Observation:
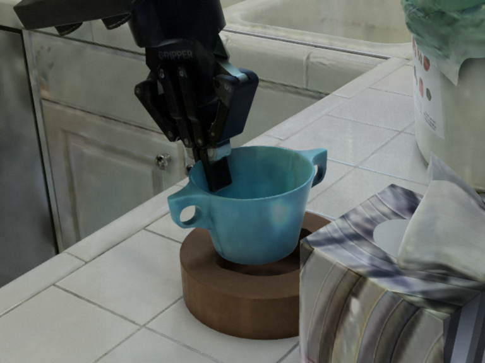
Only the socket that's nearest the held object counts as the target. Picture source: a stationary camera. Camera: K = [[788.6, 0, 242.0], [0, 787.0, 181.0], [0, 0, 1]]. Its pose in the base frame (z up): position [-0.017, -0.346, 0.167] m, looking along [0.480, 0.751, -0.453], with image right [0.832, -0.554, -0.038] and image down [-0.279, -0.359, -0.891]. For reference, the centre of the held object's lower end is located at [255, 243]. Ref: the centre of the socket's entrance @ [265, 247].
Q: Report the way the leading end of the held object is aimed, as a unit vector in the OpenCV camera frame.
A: [0.05, 0.89, 0.44]

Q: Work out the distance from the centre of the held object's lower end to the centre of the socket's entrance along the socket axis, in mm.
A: 3 mm

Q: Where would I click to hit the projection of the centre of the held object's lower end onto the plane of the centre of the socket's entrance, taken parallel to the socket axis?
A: [255, 247]

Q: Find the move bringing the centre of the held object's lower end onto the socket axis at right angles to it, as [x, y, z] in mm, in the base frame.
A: [5.6, -5.8, 0.0]

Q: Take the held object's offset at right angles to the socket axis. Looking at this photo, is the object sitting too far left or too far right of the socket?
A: It's sitting too far left.

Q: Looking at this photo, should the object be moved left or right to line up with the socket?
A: It should be moved right.

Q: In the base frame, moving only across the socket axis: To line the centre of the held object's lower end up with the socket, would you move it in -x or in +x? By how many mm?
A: +x, 6 mm

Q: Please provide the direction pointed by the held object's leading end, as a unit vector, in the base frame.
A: [0.01, -0.02, -1.00]
